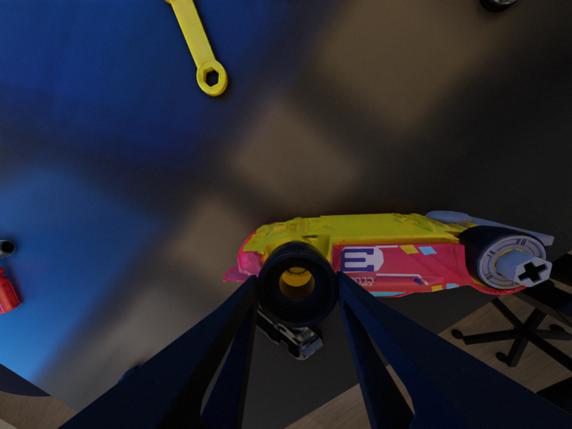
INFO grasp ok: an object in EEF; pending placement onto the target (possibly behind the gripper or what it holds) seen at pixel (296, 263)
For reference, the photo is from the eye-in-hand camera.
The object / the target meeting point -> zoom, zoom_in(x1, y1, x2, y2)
zoom_in(230, 210, 350, 330)
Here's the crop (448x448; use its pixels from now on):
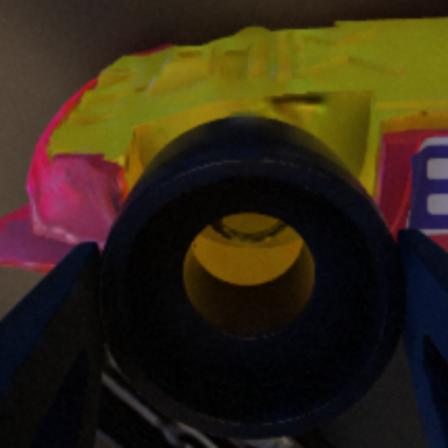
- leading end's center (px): (246, 230)
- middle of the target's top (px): (248, 200)
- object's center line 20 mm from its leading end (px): (249, 292)
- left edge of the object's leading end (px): (126, 224)
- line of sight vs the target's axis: 29 deg
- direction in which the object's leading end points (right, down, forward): [0.03, -0.15, 0.99]
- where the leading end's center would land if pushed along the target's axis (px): (247, 201)
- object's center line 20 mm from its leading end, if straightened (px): (242, 301)
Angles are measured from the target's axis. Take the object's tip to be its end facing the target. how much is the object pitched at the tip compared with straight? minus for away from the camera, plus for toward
-4°
